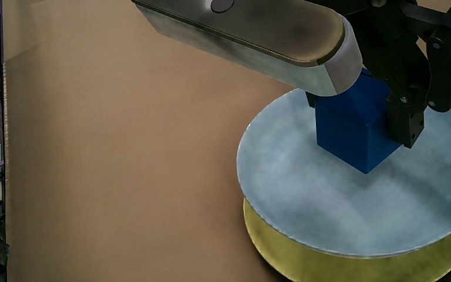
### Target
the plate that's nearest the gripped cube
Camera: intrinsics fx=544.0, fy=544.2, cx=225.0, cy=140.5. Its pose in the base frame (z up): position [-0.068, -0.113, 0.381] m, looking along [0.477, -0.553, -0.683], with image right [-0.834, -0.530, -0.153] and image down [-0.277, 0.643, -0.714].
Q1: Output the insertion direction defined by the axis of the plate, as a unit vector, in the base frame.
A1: [0.00, 0.00, -1.00]

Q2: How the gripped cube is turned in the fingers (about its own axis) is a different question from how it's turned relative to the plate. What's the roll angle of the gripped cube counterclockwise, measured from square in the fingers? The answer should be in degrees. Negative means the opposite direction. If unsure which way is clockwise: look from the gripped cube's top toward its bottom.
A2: -8

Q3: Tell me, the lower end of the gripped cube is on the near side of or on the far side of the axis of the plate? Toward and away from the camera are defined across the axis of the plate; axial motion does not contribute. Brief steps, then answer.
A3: Bottom at (361, 142), plate at (356, 151)
Gap along the axis ≈ 1.4 mm
Pushed straight in, it lands at (361, 144)
Its miss has a component of 7.6 px to the far side
Scale that way ≈ 0.93 px/mm
Offset = 7.6 / 0.93 = 8.2 mm
=> Far side

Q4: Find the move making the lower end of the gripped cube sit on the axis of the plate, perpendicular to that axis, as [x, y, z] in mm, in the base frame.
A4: [0.3, 9.0, 0.0]

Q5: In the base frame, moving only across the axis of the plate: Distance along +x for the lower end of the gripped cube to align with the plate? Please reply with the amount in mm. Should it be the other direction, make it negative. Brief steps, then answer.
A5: Move right ≈ -3.6 mm, along [-0.93, -0.37, 0.00]
Move to the far side ≈ -8.2 mm, along [0.37, -0.93, 0.00]
x: -3.6 × -0.93 + -8.2 × 0.37 = 0.3 mm
=> 0.3
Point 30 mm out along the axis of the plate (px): (357, 122)
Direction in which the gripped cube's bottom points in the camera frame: [0.16, 0.72, 0.68]
